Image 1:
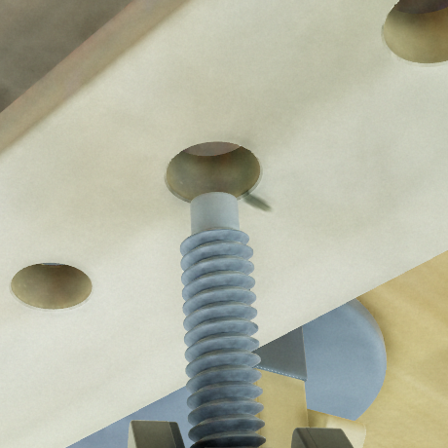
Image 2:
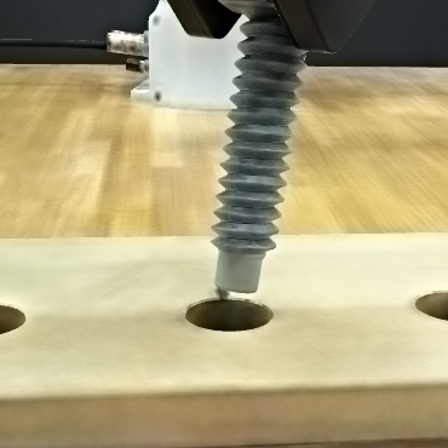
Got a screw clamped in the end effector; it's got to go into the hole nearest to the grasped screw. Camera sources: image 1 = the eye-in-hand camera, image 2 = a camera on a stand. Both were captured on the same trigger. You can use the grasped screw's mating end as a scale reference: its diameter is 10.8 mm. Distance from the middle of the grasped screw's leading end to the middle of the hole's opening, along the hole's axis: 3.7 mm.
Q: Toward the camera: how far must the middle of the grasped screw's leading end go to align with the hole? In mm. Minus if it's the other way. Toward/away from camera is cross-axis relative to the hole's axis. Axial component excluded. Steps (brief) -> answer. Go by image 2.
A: Image 2: leading end at (235, 289), hole at (228, 313)
Image 1: leading end at (213, 200), hole at (213, 174)
Let g be the gap along the axis, d the offset away from image 2's camera, and s the offset to the right in image 2
s ≈ 1.1 mm
In image 2 it looks 4.0 mm out along the axis: 0.93 g + 0.37 d = 4.0
In image 1 it looks -0.1 mm across the axis (right is positive): 0.57 d - 0.82 s = -0.1
Solving: g = 3.7 mm, d = 1.4 mm
So: +1.4
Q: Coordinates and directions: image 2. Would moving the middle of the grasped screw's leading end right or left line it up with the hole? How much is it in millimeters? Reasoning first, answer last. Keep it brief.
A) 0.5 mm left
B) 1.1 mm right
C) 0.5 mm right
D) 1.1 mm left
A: Leading end at (235, 289), hole at (228, 313)
Gap along the axis ≈ 3.7 mm
Pushed straight in, it lands at (235, 310)
Its miss has a component of 6.7 px right
Scale that way ≈ 5.93 px/mm
Offset = 6.7 / 5.93 = 1.1 mm
So: D
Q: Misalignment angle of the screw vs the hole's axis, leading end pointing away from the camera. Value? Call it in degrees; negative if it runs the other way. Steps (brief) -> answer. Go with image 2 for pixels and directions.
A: If it were straight, the screw would be seen about 70° from end-on
It's seen about 81° from end-on
Its tail end leans 81 - 70 = 11° away from the camera, so its leading end points toward the camera
So: -11
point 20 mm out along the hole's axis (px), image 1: (219, 279)
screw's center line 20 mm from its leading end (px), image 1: (220, 323)
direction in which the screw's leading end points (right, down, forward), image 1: [-0.01, -0.95, 0.32]
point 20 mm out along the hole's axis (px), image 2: (230, 191)
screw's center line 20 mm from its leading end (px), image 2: (255, 162)
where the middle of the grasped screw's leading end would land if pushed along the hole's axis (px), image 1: (212, 182)
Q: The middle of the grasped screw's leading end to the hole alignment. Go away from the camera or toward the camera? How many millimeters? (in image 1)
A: 1.8 mm toward
